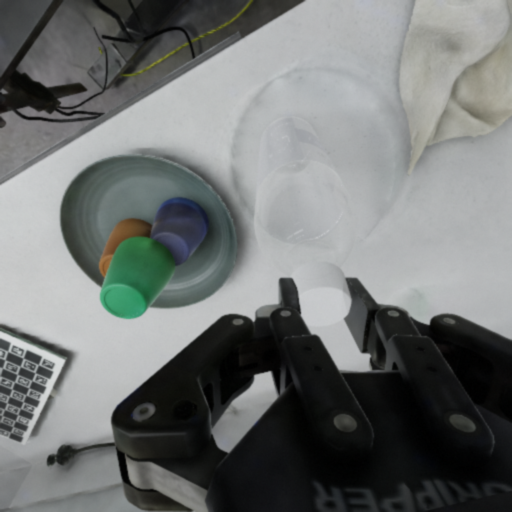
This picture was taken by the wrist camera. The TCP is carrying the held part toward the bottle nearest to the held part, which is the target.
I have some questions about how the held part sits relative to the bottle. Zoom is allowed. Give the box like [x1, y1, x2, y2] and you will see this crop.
[220, 190, 360, 330]
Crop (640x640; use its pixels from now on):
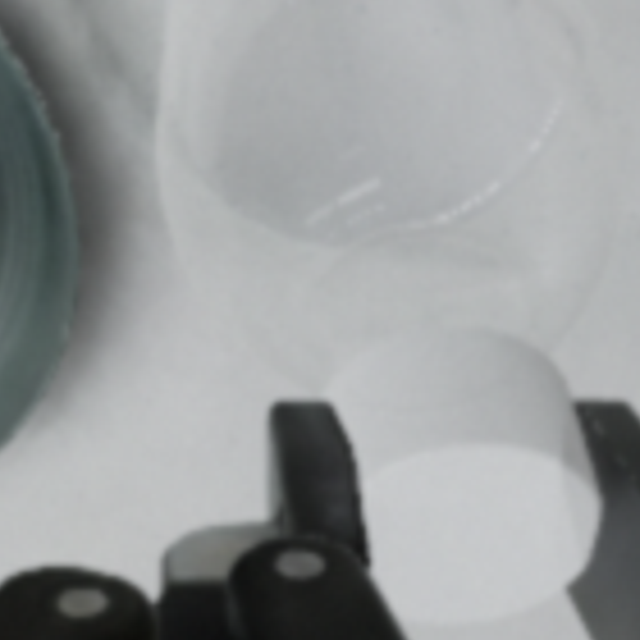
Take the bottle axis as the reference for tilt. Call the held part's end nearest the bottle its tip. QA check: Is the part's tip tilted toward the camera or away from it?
The tip is tilted 8° toward the camera.
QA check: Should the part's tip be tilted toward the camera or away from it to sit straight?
The tip should be tilted 8° away from the camera.
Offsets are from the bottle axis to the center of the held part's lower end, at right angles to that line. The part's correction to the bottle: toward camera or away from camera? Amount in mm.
Away from camera, 2 mm.
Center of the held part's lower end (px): (441, 423)
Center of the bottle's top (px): (426, 342)
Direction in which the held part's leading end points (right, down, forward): [0.00, -0.65, 0.76]
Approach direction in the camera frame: [0.03, -0.54, 0.84]
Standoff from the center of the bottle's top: 19 mm
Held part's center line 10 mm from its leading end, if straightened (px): (452, 479)
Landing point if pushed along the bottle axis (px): (422, 331)
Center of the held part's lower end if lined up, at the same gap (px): (445, 434)
